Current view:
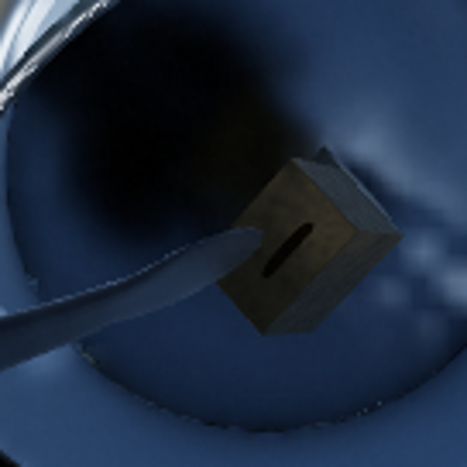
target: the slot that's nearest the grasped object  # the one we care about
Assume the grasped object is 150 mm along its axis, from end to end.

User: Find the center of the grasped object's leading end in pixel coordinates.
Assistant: [251, 249]
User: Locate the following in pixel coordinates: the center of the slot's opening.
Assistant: [286, 249]
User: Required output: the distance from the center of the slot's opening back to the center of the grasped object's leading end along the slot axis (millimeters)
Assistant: 18.8 mm
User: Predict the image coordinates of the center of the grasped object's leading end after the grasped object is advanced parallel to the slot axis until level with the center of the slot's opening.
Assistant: [294, 252]
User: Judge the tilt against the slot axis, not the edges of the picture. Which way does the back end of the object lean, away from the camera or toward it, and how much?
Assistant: Toward the camera, 8 degrees.
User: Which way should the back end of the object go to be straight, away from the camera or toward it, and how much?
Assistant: Away from the camera, 8 degrees.
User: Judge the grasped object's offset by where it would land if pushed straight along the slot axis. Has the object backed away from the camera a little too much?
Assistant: No
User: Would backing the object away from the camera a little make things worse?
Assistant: No
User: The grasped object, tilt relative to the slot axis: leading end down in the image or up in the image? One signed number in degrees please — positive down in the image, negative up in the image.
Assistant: -8
